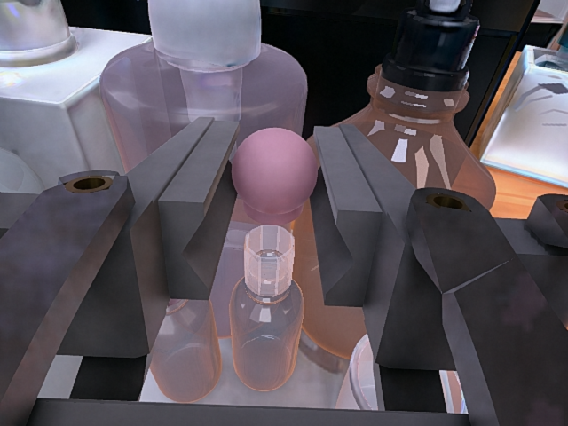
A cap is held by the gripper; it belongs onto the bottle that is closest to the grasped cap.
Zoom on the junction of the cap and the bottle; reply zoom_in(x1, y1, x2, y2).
zoom_in(150, 80, 380, 310)
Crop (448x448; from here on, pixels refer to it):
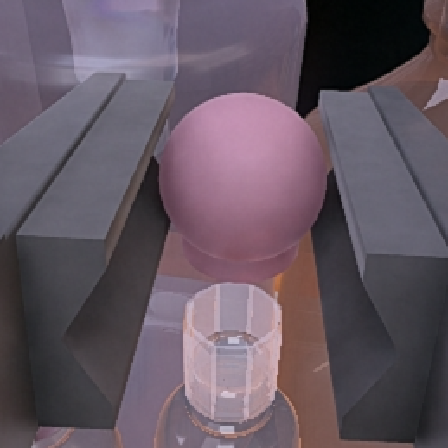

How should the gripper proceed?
It's lined up and straight, so push it straight on.

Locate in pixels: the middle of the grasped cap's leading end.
(239, 243)

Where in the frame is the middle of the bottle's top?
(234, 314)

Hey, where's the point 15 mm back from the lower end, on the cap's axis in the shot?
(243, 168)

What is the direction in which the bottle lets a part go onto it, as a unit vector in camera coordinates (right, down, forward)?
[-0.06, 0.74, 0.67]

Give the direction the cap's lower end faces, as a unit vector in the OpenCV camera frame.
[-0.06, 0.74, 0.67]

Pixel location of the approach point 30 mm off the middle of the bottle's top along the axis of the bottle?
(240, 178)

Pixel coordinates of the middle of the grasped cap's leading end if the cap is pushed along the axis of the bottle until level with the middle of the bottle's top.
(236, 313)

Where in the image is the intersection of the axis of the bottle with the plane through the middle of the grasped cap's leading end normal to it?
(237, 243)
